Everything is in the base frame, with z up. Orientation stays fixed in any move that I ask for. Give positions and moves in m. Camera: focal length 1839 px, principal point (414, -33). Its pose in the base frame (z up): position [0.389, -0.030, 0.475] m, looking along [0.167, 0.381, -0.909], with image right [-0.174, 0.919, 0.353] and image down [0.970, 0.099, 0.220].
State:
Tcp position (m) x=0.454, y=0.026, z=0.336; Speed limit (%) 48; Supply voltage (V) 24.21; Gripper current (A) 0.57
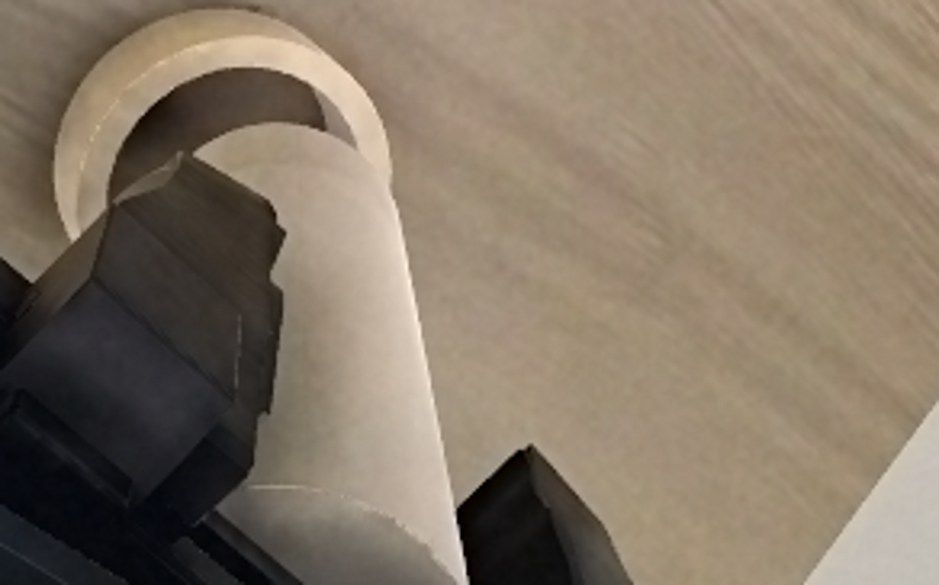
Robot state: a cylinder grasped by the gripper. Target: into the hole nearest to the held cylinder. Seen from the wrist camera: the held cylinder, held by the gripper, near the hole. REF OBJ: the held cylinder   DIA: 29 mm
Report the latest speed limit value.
48%

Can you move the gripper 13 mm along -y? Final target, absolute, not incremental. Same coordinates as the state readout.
x=0.454, y=0.013, z=0.336
